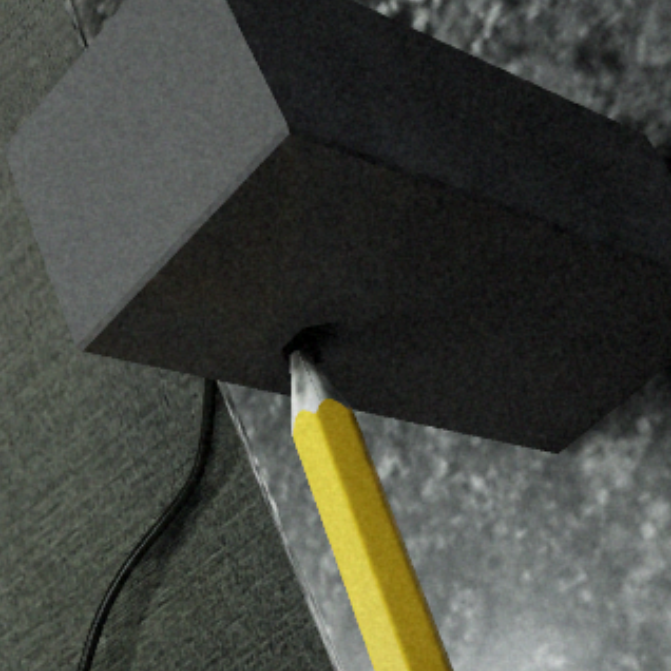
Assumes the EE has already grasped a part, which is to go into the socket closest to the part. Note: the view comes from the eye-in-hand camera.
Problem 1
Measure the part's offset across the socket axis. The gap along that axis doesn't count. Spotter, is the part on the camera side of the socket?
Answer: Yes
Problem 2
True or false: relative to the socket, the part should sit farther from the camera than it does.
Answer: True
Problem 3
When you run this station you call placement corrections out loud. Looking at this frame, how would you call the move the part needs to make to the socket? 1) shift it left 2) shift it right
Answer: 2
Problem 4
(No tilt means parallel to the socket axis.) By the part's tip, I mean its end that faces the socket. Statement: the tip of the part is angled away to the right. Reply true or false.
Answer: true
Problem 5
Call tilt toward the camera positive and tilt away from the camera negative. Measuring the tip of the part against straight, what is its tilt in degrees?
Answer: -8°
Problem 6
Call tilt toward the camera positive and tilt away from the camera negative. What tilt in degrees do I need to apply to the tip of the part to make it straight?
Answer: +8°
